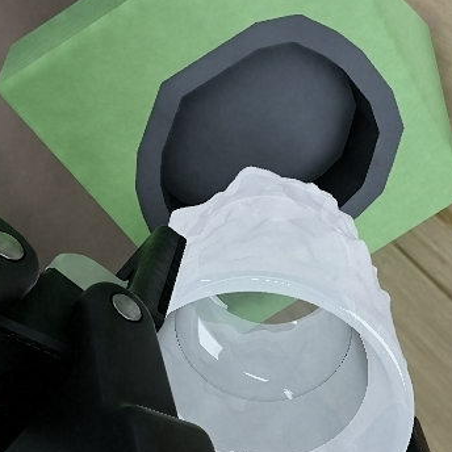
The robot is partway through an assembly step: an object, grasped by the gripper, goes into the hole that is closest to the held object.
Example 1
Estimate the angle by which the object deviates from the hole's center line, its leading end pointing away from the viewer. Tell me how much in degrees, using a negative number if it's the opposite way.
+12
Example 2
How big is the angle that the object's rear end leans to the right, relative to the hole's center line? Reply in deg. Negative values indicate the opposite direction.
-12
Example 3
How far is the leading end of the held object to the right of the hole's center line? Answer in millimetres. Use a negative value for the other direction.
-12.2
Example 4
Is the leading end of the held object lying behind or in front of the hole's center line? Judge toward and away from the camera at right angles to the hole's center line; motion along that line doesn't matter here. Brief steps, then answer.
Leading end at (259, 259), hole at (266, 155)
Gap along the axis ≈ 7.8 mm
Pushed straight in, it lands at (253, 243)
Its miss has a component of 76.4 px away from the viewer
Scale that way ≈ 3.08 px/mm
Offset = 76.4 / 3.08 = 24.8 mm
Answer: behind
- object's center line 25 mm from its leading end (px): (252, 314)
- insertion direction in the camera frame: [-0.21, -0.40, 0.89]
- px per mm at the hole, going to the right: 3.8
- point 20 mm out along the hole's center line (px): (285, 194)
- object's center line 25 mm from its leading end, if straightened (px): (281, 324)
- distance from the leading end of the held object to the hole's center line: 27.6 mm
